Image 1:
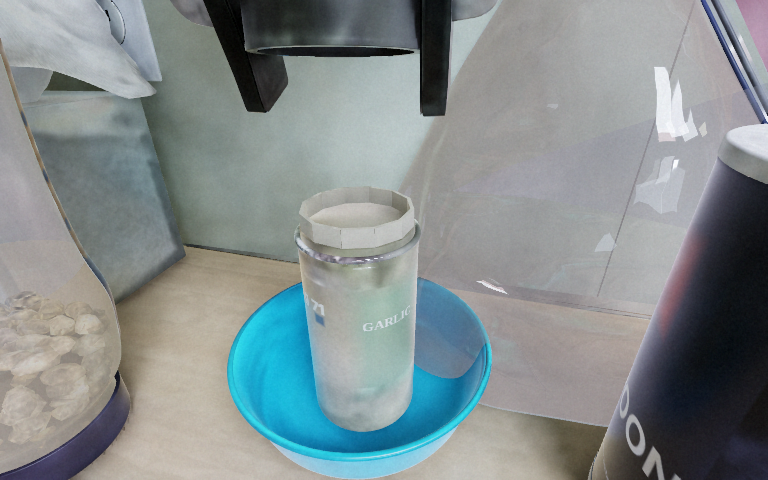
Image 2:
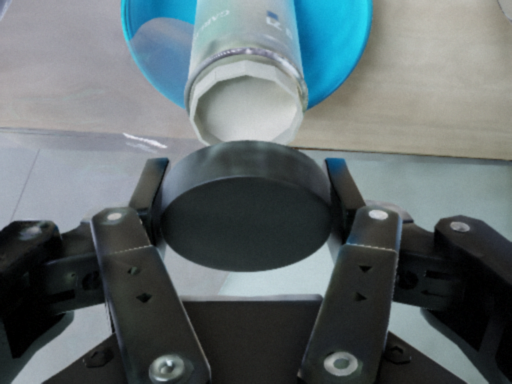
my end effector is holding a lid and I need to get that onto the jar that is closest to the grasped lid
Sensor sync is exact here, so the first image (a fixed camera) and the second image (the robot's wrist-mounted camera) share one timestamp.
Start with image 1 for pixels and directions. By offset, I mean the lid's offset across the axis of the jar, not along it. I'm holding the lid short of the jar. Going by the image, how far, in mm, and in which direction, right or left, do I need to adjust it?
3.8 mm, right
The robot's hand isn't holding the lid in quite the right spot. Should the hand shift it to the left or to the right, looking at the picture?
It should shift it to the right.
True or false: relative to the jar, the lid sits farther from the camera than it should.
False
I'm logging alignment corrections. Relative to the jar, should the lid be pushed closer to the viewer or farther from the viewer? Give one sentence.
It should be pushed farther from the viewer.
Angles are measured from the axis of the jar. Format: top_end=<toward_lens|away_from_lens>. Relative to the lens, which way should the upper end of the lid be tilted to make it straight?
top_end=toward_lens
